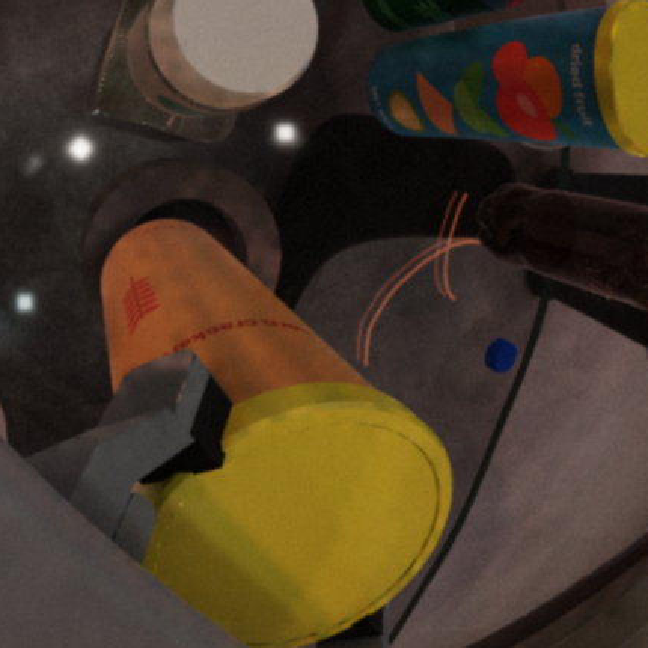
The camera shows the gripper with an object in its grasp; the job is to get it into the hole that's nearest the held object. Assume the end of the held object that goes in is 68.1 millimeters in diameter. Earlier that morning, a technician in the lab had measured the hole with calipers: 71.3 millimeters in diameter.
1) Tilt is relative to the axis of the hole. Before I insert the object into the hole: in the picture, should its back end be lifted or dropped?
Lifted
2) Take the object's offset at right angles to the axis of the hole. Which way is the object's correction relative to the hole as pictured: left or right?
Right
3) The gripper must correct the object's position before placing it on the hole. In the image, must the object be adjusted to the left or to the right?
To the right
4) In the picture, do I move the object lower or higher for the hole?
Move it higher in the picture.
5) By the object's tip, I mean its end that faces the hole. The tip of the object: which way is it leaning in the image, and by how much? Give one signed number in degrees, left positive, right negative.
-3°
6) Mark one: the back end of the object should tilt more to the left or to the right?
right
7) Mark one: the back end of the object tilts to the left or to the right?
left
